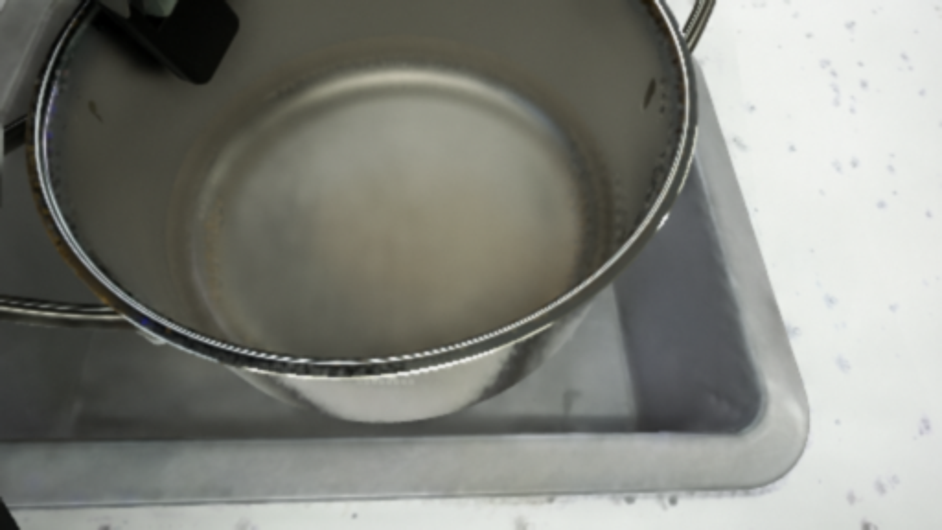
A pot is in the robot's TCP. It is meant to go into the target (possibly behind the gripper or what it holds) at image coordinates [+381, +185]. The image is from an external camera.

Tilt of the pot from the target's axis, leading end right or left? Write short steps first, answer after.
Leading end at [399, 223]
50 mm back along its center line: [378, 101]
If it were straight, that would be at [411, 98]
The difference has a component of 33.0 px left
At about 4.66 px/mm, that's 33.0 / 4.66 = 7.1 mm
Its rear end leans asin(7.1 / 50) = 8° that way, so its leading end points right
=> Right

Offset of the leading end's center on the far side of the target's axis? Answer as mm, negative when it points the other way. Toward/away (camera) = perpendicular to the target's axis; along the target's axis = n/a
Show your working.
Leading end at [399, 223], target at [381, 185]
Gap along the axis ≈ 8.3 mm
Pushed straight in, it lands at [398, 237]
Its miss has a component of 51.1 px towards the camera
Scale that way ≈ 2.68 px/mm
Offset = 51.1 / 2.68 = 19.1 mm
=> -19.1

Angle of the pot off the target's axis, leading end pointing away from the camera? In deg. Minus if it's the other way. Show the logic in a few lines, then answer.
Leading end at [399, 223]
50 mm back along its center line: [378, 101]
If it were straight, that would be at [411, 98]
The difference has a component of 5.2 px towards the camera
At about 3.41 px/mm, that's 5.2 / 3.41 = 1.5 mm
Its rear end leans asin(1.5 / 50) = 2° that way, so its leading end points away from the camera
=> 2

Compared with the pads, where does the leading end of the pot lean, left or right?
Left
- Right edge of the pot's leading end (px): [579, 223]
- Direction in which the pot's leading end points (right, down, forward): [-0.01, 0.46, 0.89]
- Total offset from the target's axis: 20.1 mm
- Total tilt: 8°
